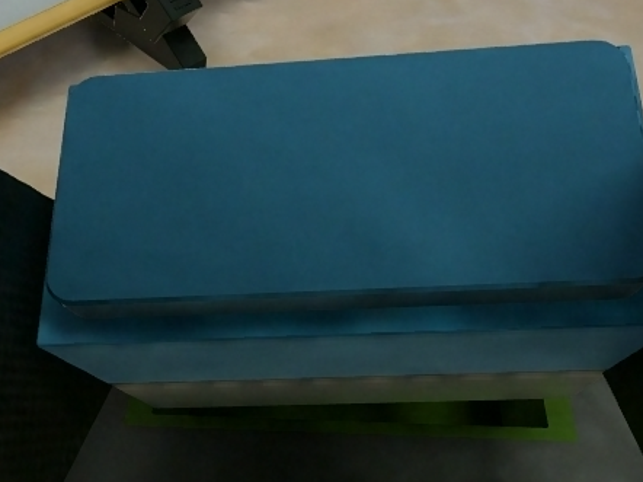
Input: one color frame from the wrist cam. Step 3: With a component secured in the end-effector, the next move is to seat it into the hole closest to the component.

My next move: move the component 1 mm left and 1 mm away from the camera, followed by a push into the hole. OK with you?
No. Tilt the component's back end 3 degrees right and 18 degrees away from the camera, pivoting on its leading end. Turn it 2 degrees clockwise, as seen from its back end. Then make that move, and push it straight in.
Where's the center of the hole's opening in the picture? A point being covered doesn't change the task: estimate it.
(348, 337)
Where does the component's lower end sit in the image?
(353, 305)
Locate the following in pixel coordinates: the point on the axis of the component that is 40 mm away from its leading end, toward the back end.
(341, 182)
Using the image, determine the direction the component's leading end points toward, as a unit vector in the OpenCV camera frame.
[0.10, 0.31, 0.95]
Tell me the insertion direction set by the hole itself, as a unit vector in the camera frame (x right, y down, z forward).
[0.02, 0.59, 0.81]
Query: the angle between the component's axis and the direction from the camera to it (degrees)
18 degrees
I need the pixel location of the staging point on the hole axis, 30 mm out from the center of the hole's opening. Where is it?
(355, 218)
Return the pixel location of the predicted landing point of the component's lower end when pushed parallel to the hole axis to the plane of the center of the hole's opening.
(351, 344)
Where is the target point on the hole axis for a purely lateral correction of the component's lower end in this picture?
(351, 297)
